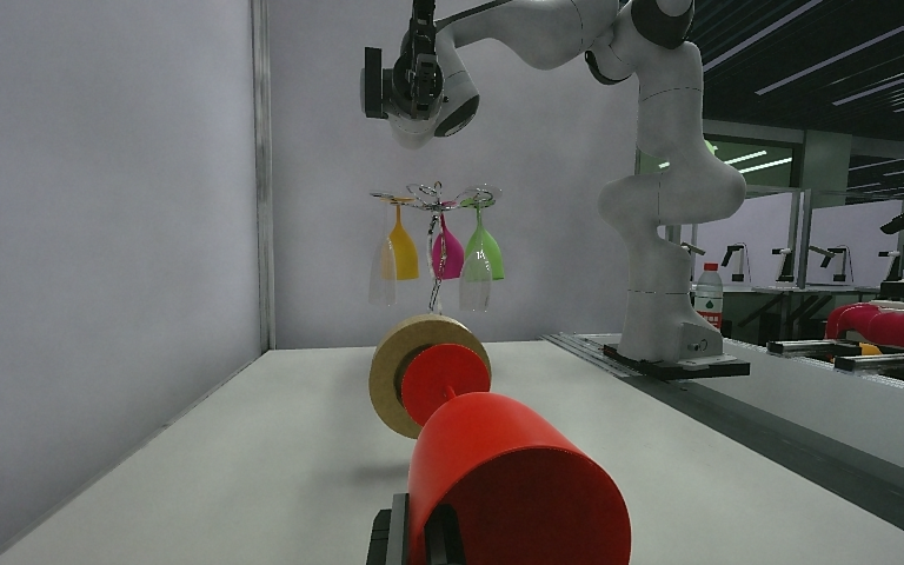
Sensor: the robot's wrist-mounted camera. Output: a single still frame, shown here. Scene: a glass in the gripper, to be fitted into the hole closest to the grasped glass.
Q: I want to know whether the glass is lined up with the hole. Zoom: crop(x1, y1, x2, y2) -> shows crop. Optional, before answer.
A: crop(310, 205, 670, 565)
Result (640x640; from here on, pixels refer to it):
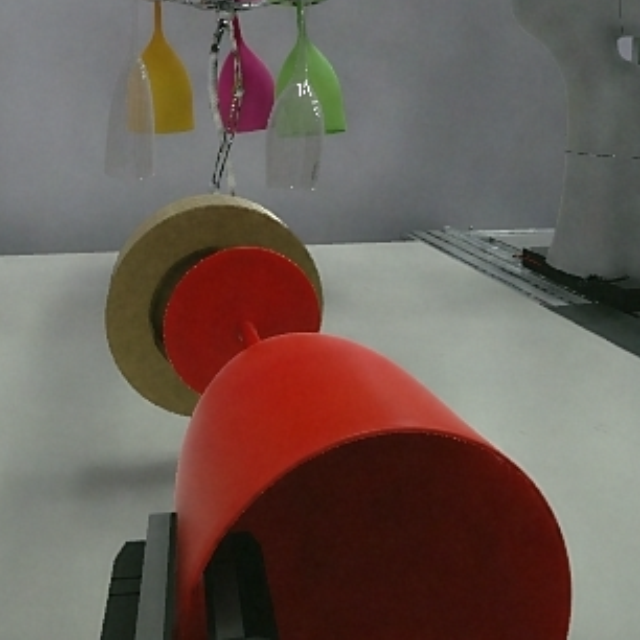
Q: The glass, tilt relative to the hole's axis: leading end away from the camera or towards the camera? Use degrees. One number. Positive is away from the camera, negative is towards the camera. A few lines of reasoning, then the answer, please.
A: If it were straight, the glass would be seen about 24° from end-on
It's seen about 23° from end-on
Its rear end leans 24 - 23 = 1° towards the camera, so its leading end points away from the camera
=> 1
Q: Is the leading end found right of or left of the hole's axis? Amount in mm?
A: right, 10.0 mm
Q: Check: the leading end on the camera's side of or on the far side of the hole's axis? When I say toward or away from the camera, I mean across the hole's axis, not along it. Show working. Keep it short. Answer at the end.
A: Leading end at (243, 324), hole at (218, 313)
Gap along the axis ≈ 50.8 mm
Pushed straight in, it lands at (228, 289)
Its miss has a component of 17.5 px towards the camera
Scale that way ≈ 1.7 px/mm
Offset = 17.5 / 1.7 = 10.3 mm
=> camera's side
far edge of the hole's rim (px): (241, 373)
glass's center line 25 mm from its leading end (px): (253, 345)
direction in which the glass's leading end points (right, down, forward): [-0.19, -0.05, 0.98]
